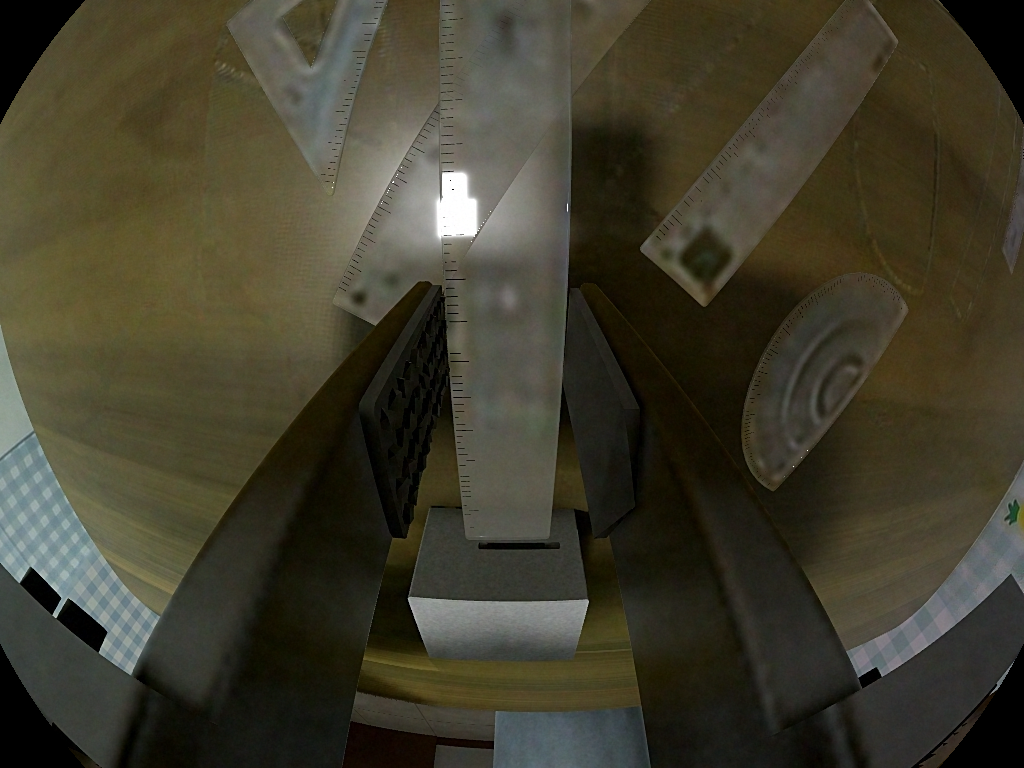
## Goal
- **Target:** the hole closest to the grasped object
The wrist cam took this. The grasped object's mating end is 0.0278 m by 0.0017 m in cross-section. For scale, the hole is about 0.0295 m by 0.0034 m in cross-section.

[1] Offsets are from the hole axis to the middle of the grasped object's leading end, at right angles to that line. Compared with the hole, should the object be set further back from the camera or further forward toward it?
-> Further back

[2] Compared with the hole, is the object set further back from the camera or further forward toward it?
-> Further forward

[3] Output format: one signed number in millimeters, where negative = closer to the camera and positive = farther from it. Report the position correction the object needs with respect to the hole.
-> 5.6

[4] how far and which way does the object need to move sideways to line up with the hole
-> 4.2 mm right

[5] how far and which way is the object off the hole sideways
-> 4.2 mm left

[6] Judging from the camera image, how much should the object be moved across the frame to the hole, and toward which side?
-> 4.2 mm toward the right

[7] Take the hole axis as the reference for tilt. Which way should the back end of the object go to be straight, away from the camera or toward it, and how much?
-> Away from the camera, 2 degrees.

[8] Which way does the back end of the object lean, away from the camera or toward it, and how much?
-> Toward the camera, 2 degrees.

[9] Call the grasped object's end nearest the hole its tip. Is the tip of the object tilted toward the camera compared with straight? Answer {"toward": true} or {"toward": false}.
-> {"toward": false}
